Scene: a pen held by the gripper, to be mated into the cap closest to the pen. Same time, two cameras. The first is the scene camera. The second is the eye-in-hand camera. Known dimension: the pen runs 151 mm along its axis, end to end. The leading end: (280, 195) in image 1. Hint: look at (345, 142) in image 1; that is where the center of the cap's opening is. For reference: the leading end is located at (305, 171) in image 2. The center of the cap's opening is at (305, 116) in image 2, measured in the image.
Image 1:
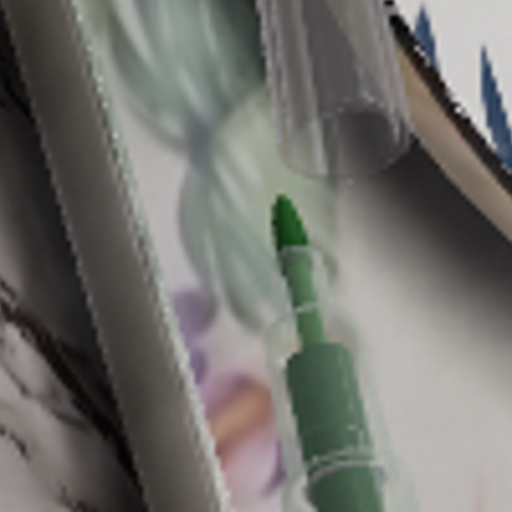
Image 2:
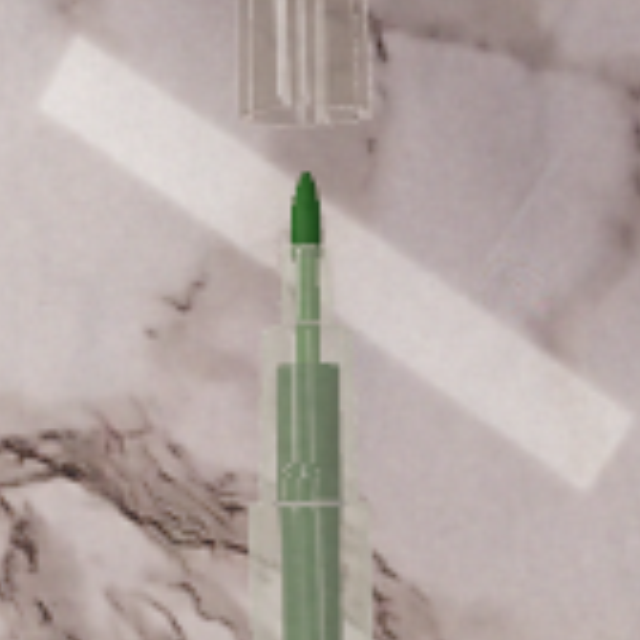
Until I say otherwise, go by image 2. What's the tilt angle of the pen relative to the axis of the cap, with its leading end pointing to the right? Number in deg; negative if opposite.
1
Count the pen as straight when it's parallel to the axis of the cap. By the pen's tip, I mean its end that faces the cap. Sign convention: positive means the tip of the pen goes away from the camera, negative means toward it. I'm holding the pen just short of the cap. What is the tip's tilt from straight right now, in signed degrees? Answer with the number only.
3
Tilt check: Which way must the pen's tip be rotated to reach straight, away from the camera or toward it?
The tip must be rotated 3° toward the camera.
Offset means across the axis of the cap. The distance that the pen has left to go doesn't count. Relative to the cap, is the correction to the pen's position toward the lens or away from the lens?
Toward the lens
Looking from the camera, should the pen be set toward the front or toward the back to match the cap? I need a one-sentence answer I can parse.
It should be set toward the front.
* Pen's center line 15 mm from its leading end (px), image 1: (315, 352)
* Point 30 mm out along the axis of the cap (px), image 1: (401, 471)
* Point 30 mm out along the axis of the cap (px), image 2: (319, 498)
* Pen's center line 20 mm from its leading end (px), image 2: (308, 416)
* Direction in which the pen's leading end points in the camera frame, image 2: [-0.02, -1.00, 0.00]
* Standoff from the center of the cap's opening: 3.6 mm
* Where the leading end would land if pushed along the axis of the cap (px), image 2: (304, 127)
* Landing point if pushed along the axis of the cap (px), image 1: (274, 157)
